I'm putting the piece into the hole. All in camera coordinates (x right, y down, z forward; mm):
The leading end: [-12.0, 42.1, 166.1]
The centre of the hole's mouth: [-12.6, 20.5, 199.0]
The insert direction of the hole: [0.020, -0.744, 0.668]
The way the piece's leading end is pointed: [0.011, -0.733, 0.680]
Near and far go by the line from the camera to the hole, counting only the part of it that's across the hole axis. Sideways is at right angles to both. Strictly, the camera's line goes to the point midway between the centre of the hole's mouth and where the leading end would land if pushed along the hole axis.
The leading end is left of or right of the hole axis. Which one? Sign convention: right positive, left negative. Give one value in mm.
0.4
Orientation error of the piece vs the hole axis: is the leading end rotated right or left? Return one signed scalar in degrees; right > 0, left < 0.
0
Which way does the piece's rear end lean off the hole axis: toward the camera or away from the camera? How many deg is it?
toward, 1 deg
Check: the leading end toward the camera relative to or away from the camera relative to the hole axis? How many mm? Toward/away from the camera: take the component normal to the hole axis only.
toward, 10.1 mm
